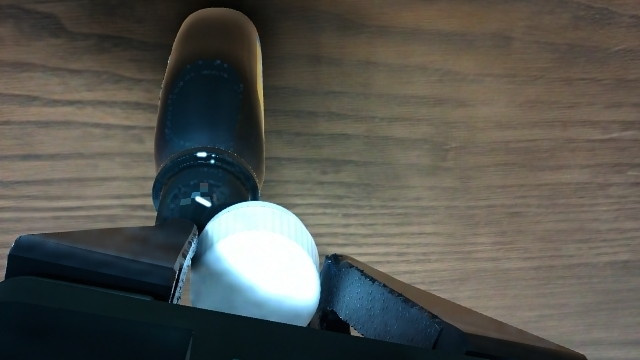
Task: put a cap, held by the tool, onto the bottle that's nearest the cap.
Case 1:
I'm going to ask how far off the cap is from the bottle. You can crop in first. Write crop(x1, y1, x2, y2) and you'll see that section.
crop(70, 40, 390, 360)
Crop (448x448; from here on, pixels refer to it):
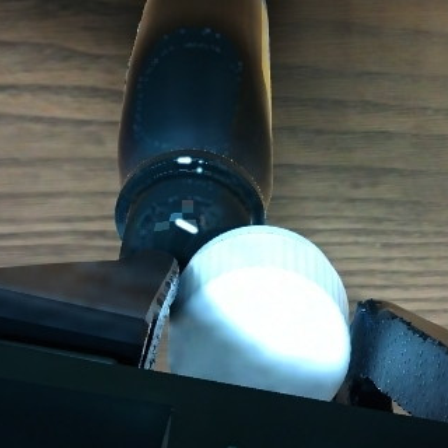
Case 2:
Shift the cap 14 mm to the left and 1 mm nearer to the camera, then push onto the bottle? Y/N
No. Tilt the cap's tail end 14° further from the camera, pivoting on its leading end. Then make that move, and push it straight on.
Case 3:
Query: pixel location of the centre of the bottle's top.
(185, 267)
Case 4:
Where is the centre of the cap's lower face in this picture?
(259, 300)
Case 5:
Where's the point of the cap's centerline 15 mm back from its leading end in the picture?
(259, 338)
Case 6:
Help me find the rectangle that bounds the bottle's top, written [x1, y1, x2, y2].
[118, 212, 251, 317]
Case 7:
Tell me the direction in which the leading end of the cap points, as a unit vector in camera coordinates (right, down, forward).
[-0.09, -0.32, 0.94]
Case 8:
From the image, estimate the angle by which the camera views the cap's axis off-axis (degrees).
25
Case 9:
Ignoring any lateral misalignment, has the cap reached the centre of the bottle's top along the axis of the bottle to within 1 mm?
no
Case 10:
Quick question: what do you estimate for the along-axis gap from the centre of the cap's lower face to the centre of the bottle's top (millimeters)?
8
